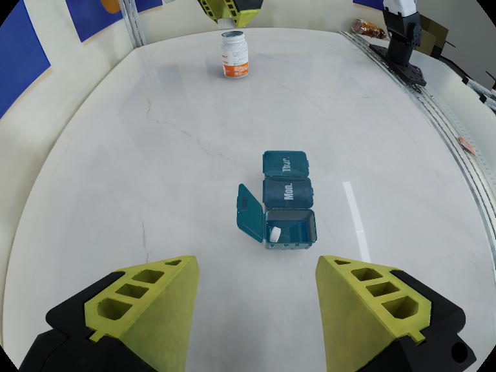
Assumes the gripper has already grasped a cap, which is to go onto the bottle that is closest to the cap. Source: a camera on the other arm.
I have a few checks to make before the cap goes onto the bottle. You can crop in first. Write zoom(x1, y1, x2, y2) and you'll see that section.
zoom(180, 0, 280, 100)
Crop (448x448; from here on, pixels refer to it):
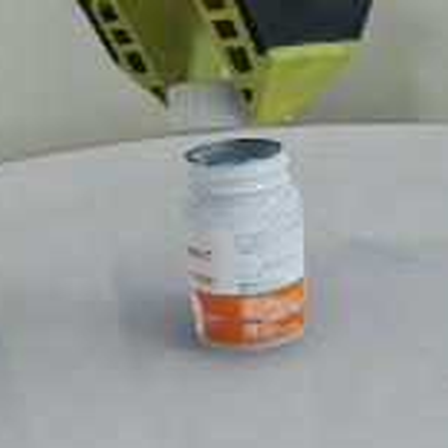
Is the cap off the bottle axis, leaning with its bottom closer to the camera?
yes
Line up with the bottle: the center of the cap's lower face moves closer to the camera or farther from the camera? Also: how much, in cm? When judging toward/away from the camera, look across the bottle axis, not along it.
Can't tell exactly from this view: somewhere between 1.50 cm closer and 0.40 cm farther. A closer look or another angle would help.
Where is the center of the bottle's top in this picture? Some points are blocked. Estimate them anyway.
(234, 149)
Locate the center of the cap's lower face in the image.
(231, 120)
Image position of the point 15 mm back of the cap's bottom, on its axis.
(228, 81)
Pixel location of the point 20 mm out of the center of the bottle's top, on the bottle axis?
(230, 99)
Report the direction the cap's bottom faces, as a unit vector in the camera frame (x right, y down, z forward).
[0.05, 0.62, 0.78]
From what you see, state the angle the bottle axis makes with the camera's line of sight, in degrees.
76°
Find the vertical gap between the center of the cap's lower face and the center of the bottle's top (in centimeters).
1.17 cm
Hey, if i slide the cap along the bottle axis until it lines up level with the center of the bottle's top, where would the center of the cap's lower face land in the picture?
(234, 149)
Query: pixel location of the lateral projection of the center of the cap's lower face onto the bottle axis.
(232, 120)
